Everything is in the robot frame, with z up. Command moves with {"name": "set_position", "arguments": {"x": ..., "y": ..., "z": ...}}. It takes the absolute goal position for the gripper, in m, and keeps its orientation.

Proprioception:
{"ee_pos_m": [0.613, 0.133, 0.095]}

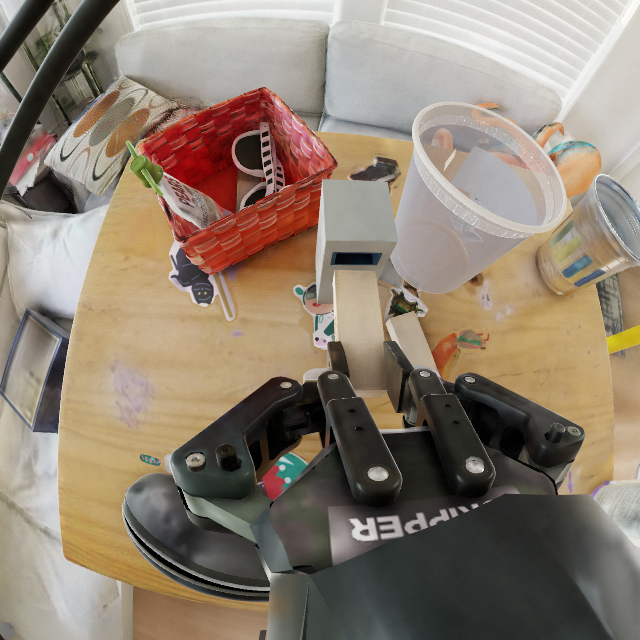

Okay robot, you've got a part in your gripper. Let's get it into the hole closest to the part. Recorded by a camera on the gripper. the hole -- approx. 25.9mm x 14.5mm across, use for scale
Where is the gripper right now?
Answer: [0.613, 0.133, 0.095]
